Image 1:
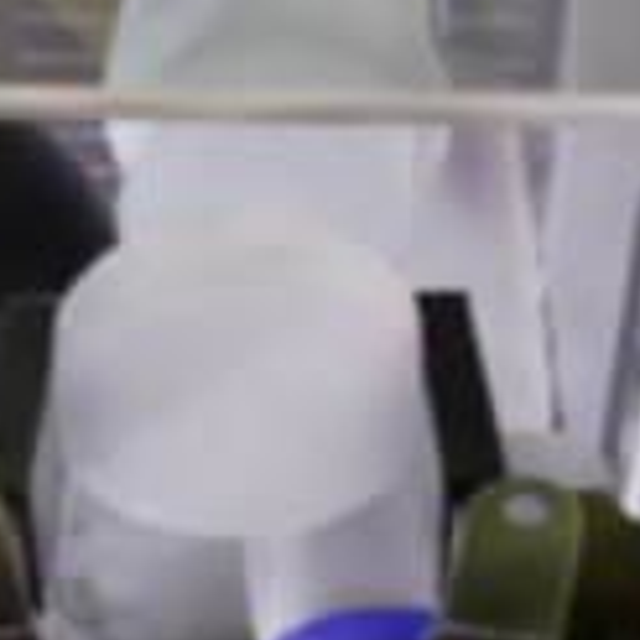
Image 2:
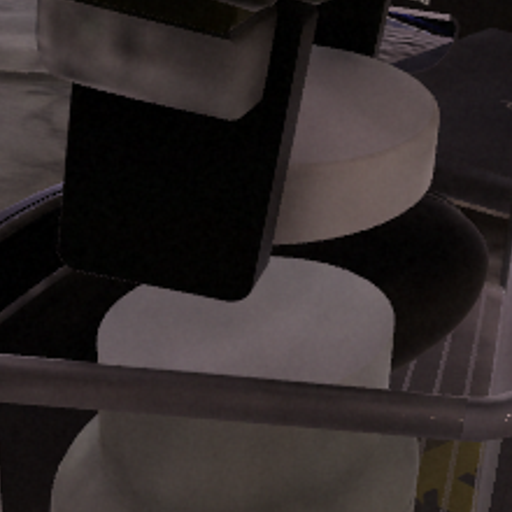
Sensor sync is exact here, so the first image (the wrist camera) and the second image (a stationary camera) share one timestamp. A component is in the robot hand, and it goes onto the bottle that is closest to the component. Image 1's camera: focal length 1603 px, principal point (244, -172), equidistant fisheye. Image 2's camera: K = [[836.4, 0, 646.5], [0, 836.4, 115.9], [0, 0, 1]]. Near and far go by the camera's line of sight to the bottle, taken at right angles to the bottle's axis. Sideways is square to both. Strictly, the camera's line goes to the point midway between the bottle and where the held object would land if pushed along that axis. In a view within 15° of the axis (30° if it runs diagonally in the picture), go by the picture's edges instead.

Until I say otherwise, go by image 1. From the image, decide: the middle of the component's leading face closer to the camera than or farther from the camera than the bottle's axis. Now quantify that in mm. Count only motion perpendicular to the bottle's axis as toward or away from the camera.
farther, 0.3 mm
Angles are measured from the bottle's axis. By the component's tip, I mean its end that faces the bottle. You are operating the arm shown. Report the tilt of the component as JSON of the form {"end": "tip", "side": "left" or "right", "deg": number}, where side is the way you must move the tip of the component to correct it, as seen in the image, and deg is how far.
{"end": "tip", "side": "right", "deg": 5}
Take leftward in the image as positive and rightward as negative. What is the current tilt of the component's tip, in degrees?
5°
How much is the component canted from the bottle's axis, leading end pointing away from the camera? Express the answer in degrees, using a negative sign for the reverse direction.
1
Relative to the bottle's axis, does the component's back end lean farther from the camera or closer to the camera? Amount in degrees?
closer, 1°
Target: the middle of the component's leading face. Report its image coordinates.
(237, 356)
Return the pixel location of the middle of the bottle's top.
(264, 227)
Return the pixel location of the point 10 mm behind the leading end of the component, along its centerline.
(239, 412)
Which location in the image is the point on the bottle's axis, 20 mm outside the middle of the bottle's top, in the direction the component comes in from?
(255, 327)
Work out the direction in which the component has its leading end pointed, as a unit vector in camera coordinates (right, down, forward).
[-0.02, -0.42, 0.91]
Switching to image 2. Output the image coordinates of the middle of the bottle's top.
(256, 318)
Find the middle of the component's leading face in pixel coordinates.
(269, 160)
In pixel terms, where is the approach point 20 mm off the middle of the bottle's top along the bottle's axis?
(264, 198)
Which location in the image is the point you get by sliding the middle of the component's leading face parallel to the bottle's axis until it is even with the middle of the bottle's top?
(259, 311)
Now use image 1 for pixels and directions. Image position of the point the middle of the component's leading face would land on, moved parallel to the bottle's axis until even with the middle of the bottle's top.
(251, 228)
